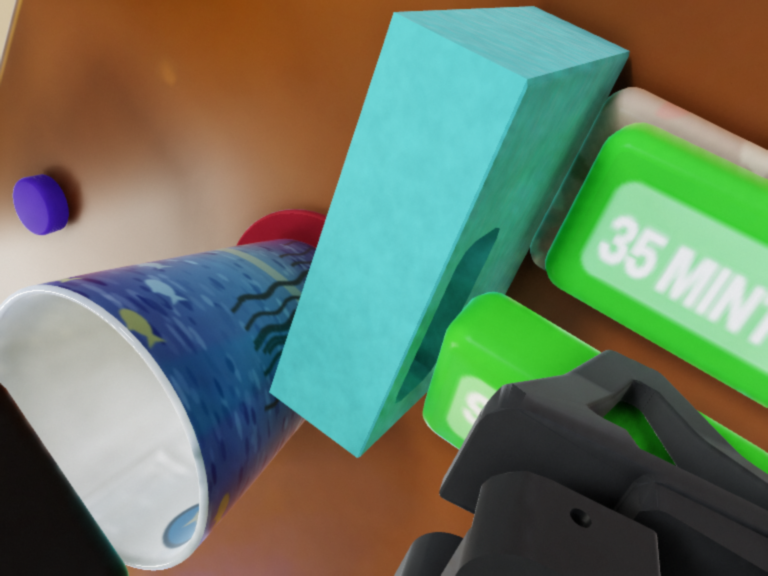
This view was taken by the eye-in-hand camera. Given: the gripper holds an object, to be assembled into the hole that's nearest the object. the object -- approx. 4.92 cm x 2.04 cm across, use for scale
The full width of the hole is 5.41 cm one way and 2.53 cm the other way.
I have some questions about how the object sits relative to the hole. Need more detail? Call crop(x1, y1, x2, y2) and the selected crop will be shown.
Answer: crop(210, 156, 630, 576)
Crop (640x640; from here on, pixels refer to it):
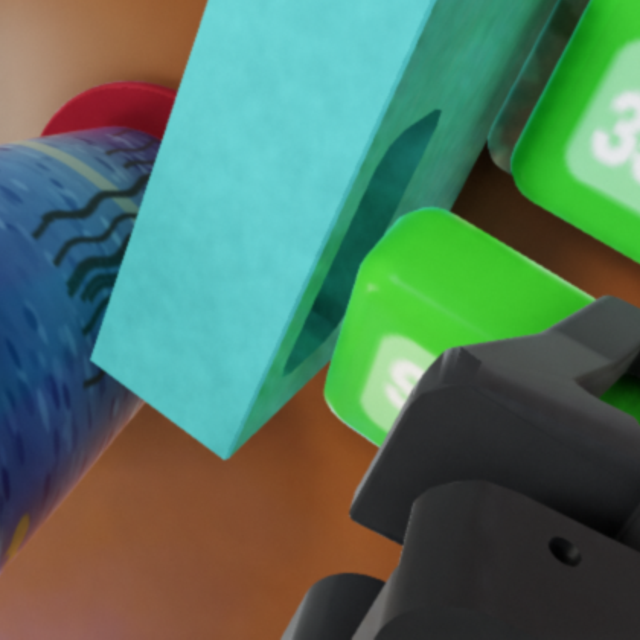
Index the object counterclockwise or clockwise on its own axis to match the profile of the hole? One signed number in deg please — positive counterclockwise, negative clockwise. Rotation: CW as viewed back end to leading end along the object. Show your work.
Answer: Across its leading end, its midline runs from [331, 335] to [385, 270]
Matched to the hole, that would run from [336, 323] to [380, 282]
So it's rolled about 21° counterclockwise
So: -21
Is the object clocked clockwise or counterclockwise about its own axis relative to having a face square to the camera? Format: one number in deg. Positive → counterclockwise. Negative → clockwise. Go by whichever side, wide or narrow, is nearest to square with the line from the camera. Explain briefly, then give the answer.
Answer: Across its leading end, its midline runs from [331, 335] to [385, 270]
Square to the camera, that would run from [332, 344] to [386, 260]
So it's rolled about 34° clockwise
So: -34
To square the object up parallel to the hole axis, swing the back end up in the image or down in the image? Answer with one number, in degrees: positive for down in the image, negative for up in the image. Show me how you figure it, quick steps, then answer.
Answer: Leading end at [359, 302]
10 mm back along its center line: [407, 333]
If it were straight, that would be at [407, 334]
The difference has a component of 0.5 px up in the image
At about 5.85 px/mm, that's 0.5 / 5.85 = 0.1 mm
Its back end leans asin(0.1 / 10) = 1° that way, so its leading end points down in the image
So: 1
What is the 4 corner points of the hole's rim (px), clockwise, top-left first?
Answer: [388, 141], [449, 99], [338, 329], [274, 388]
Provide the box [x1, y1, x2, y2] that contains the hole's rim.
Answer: [274, 99, 449, 388]
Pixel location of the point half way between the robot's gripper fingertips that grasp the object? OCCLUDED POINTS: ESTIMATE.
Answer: [562, 437]
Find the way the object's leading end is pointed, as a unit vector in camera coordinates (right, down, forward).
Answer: [-0.80, -0.51, 0.30]
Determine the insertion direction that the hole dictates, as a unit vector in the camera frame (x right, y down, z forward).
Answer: [-0.80, -0.52, 0.30]
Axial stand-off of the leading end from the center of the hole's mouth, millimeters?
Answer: 5.2 mm
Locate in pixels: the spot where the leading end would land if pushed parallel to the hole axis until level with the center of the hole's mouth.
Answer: [334, 286]
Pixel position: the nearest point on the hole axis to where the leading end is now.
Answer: [384, 263]
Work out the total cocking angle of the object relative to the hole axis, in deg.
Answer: 1
